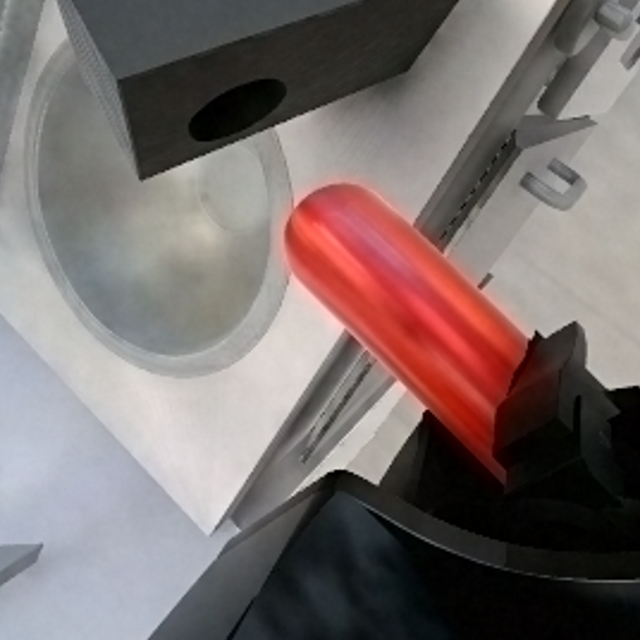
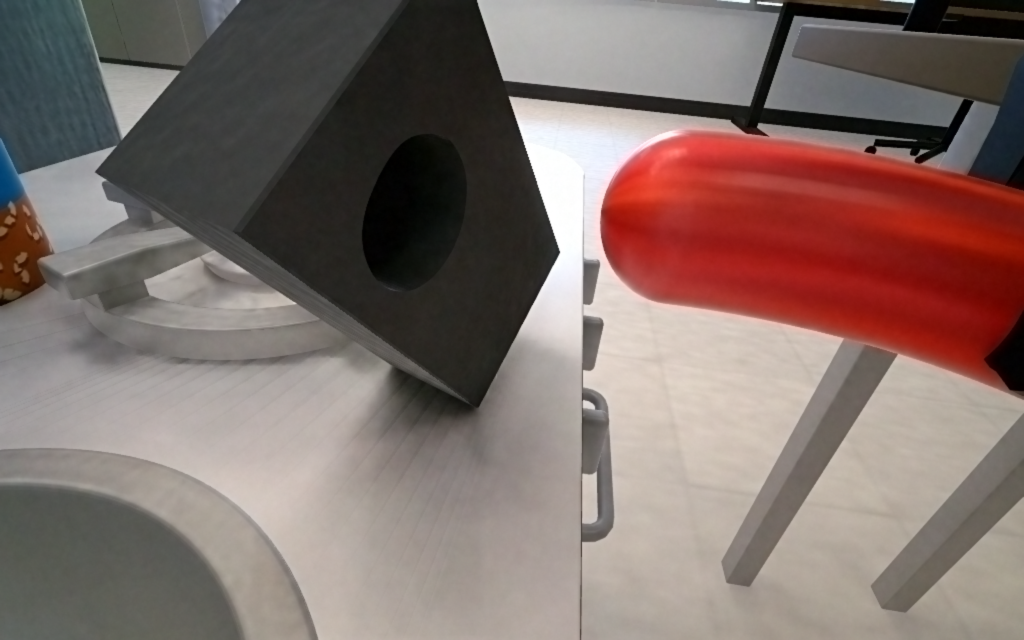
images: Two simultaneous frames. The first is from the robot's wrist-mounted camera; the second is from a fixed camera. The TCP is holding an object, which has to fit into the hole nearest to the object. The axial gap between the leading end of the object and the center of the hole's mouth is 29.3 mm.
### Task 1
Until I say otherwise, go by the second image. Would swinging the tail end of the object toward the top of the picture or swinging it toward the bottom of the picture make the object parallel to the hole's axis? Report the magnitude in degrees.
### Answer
3° up
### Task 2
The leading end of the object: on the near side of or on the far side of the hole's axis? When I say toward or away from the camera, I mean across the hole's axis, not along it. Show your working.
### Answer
The second image: leading end at (606, 191), hole at (421, 215)
The first image: leading end at (301, 201), hole at (238, 111)
Let g be the gap along the axis, d the offset away from the second image's camera, and s the offset downward in the second image
s ≈ -11.9 mm
In the second image it looks 25.7 mm out along the axis: 0.8 g + 0.6 d + 0.05 s = 25.7
In the first image it looks 2.3 mm across the axis (right is positive): 0.98 d + 0.22 s = 2.3
Solving: g = 29.1 mm, d = 5.0 mm
So: far side
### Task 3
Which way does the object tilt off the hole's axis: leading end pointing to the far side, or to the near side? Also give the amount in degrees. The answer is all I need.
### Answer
15° to the near side
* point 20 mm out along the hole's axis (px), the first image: (278, 181)
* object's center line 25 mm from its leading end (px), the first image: (382, 281)
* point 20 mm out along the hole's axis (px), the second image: (519, 247)
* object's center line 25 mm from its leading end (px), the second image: (767, 245)
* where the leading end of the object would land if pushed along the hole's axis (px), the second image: (453, 152)
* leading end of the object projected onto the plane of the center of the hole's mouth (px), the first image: (237, 88)
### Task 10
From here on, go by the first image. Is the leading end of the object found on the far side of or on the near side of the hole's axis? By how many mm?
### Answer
12.7 mm to the near side
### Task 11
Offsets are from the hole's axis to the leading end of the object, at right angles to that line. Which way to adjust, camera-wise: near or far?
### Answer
Far.
